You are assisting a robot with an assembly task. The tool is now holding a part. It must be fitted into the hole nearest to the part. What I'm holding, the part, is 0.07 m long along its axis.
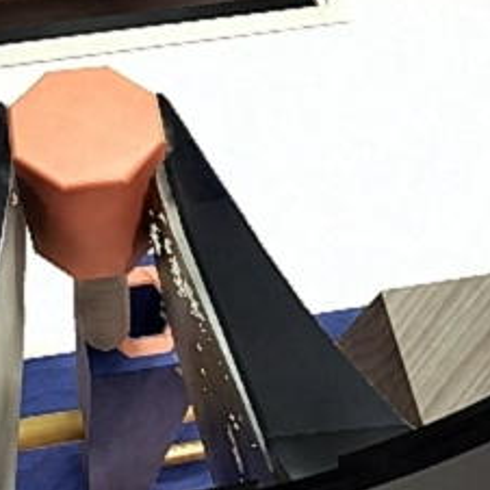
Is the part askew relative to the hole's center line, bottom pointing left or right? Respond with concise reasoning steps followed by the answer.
Bottom at (106, 336)
50 mm back along its center line: (93, 205)
If it were straight, that would be at (113, 226)
The difference has a component of 23.0 px left
At about 6.62 px/mm, that's 23.0 / 6.62 = 3.5 mm
Its top leans asin(3.5 / 50) = 4° that way, so its bottom points right
Final answer: Right
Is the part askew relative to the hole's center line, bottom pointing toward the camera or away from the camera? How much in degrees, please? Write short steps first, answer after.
Bottom at (106, 336)
50 mm back along its center line: (93, 205)
If it were straight, that would be at (113, 226)
The difference has a component of 19.2 px away from the camera
At about 5.84 px/mm, that's 19.2 / 5.84 = 3.3 mm
Its top leans asin(3.3 / 50) = 4° that way, so its bottom points toward the camera
Final answer: 4 deg toward
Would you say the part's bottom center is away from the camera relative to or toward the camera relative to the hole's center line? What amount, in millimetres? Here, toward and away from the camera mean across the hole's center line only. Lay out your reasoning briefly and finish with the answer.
Bottom at (106, 336), hole at (141, 310)
Gap along the axis ≈ 0.7 mm
Pushed straight in, it lands at (106, 337)
Its miss has a component of 31.2 px toward the camera
Scale that way ≈ 4.44 px/mm
Offset = 31.2 / 4.44 = 7.0 mm
Final answer: 7.0 mm toward
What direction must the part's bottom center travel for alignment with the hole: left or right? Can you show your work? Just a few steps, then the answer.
Bottom at (106, 336), hole at (141, 310)
Gap along the axis ≈ 0.7 mm
Pushed straight in, it lands at (106, 337)
Its miss has a component of 32.0 px left
Scale that way ≈ 4.74 px/mm
Offset = 32.0 / 4.74 = 6.8 mm
Final answer: Right
